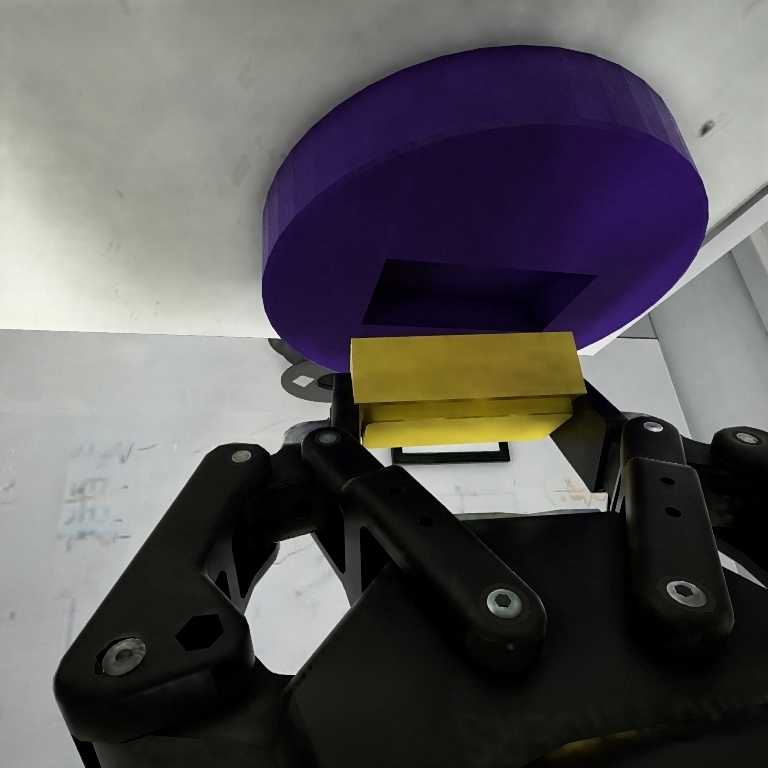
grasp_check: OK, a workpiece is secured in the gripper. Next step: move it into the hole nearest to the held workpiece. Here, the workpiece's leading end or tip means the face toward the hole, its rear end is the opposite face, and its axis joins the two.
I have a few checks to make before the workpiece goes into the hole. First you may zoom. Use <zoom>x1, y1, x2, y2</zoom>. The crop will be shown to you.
<zoom>140, 110, 610, 580</zoom>
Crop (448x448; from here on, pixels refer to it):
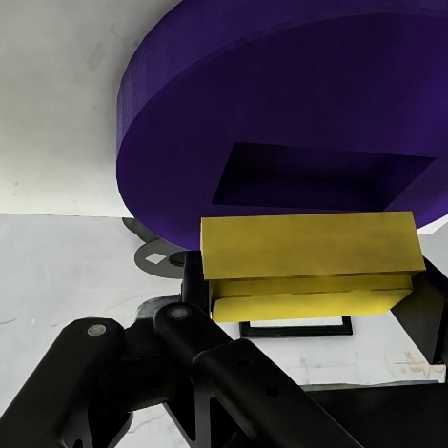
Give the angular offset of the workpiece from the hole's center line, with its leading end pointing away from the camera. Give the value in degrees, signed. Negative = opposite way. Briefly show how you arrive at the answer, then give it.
If it were straight, the workpiece would be seen about 65° from end-on
It's seen about 66° from end-on
Its rear end leans 66 - 65 = 1° further from the camera, so its leading end points nearer to the camera
Answer: -1
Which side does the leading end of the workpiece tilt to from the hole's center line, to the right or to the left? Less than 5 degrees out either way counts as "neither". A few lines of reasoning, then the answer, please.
Leading end at x=298, y=237
20 mm back along its center line: x=306, y=295
If it were straight, that would be at x=307, y=294
The difference has a component of 1.5 px to the left
At about 3.25 px/mm, that's 1.5 / 3.25 = 0.5 mm
Its rear end leans asin(0.5 / 20) = 1° that way, so its leading end points to the right
Answer: neither
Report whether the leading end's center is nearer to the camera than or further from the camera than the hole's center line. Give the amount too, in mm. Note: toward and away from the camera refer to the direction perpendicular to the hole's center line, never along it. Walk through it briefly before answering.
Leading end at x=298, y=237, hole at x=319, y=181
Gap along the axis ≈ 17.7 mm
Pushed straight in, it lands at x=290, y=190
Its miss has a component of 3.2 px further from the camera
Scale that way ≈ 1.54 px/mm
Offset = 3.2 / 1.54 = 2.1 mm
Answer: Further, 2.1 mm
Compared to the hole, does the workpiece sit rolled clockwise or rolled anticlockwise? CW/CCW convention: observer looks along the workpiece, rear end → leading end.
Anticlockwise
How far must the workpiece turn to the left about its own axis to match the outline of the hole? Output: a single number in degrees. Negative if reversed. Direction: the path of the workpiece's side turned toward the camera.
-10
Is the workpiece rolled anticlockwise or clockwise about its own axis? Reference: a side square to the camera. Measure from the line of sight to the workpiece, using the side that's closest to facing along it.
Clockwise
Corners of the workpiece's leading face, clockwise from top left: x=201, y=217, x=412, y=210, x=375, y=252, x=199, y=259
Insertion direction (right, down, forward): [-0.09, -0.91, 0.40]
